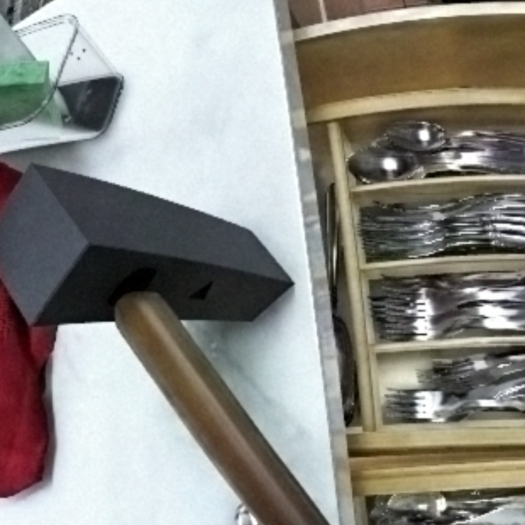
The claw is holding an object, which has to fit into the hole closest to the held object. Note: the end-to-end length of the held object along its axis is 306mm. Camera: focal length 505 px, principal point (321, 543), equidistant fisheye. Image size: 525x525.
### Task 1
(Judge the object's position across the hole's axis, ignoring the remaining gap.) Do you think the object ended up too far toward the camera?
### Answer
No

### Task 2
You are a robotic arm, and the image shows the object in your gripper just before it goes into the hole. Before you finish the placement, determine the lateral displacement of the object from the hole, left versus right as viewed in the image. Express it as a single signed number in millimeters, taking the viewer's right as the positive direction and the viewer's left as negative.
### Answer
-3 mm
